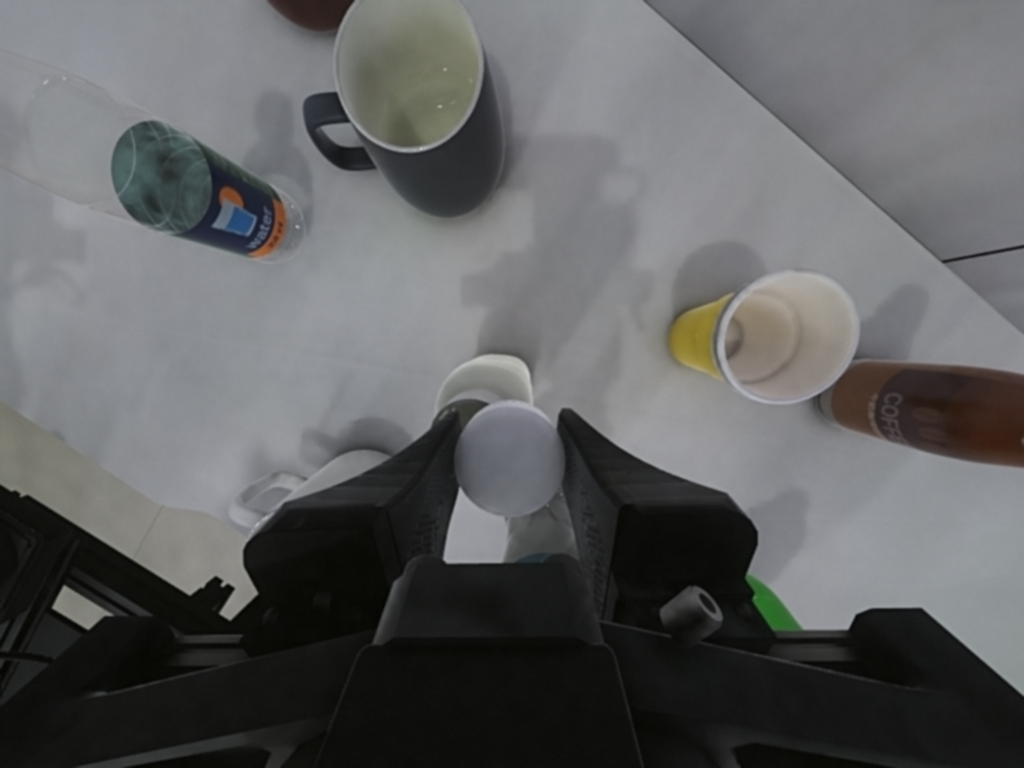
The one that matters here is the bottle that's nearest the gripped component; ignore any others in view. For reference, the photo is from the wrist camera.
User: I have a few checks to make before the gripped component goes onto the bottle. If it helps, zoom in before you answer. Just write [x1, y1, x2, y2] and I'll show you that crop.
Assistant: [350, 340, 610, 600]
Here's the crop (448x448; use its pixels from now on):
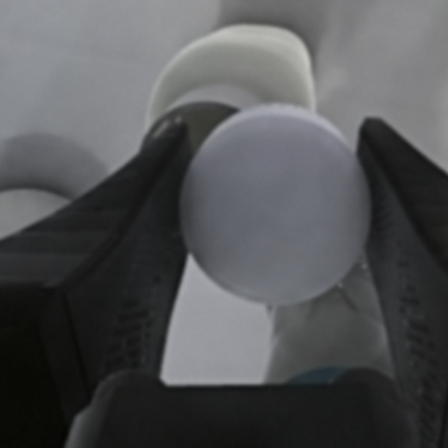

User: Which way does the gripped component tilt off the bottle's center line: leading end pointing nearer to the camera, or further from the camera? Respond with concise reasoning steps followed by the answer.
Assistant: Leading end at (276, 188)
10 mm back along its center line: (275, 201)
If it were straight, that would be at (274, 205)
The difference has a component of 5.0 px nearer to the camera
At about 4.52 px/mm, that's 5.0 / 4.52 = 1.1 mm
Its rear end leans asin(1.1 / 10) = 6° that way, so its leading end points further from the camera
Final answer: further

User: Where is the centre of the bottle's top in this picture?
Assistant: (207, 170)

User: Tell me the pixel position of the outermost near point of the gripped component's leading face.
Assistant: (302, 107)

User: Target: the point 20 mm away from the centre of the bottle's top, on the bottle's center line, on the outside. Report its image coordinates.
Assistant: (189, 204)

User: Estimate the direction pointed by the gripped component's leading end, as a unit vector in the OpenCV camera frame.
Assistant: [0.01, -0.05, 1.00]

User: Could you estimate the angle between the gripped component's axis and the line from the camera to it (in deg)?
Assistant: 15 degrees

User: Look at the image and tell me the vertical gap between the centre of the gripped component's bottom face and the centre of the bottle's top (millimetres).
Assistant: 2.9 mm

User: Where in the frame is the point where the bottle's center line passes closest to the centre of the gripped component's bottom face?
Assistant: (205, 174)

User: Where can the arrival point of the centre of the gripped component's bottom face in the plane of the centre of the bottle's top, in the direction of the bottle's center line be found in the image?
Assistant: (277, 183)
